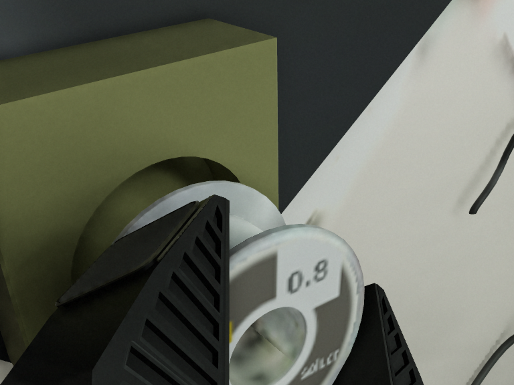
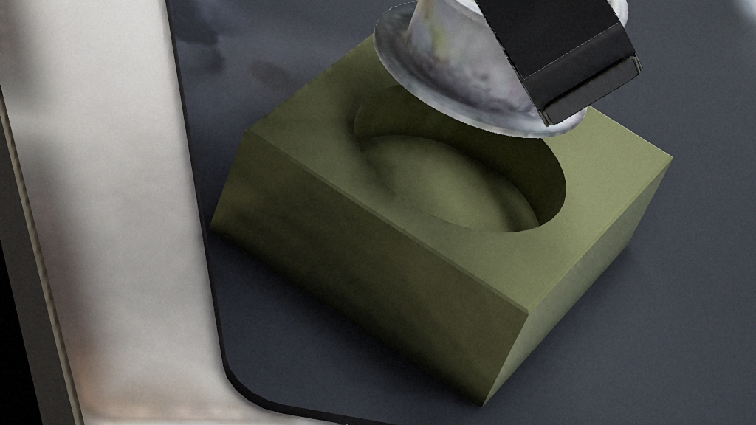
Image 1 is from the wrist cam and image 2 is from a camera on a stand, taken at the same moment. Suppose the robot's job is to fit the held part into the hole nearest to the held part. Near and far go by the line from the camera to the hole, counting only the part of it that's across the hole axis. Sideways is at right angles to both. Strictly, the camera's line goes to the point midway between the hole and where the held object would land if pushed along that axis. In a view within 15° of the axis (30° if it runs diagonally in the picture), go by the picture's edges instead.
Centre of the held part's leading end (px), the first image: (195, 287)
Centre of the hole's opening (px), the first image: (169, 251)
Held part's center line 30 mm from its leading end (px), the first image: (270, 351)
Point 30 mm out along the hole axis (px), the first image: (233, 304)
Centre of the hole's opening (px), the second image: (461, 155)
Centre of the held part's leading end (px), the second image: (478, 73)
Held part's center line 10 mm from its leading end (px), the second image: (492, 41)
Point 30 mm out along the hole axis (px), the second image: (501, 65)
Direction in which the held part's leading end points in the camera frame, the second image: [-0.32, 0.77, 0.56]
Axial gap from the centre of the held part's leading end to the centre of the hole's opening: 2.21 cm
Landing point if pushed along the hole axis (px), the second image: (449, 138)
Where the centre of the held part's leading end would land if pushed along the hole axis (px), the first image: (151, 248)
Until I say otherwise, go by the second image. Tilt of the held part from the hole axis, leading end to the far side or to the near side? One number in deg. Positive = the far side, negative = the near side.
-3
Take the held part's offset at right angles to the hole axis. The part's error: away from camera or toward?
Away from the camera.
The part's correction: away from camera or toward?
Toward the camera.
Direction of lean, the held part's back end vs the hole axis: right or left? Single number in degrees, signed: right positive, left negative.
-1
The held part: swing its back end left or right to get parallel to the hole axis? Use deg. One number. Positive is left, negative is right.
-1
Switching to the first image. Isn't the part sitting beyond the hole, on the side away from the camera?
No
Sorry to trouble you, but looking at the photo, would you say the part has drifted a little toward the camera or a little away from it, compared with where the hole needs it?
toward
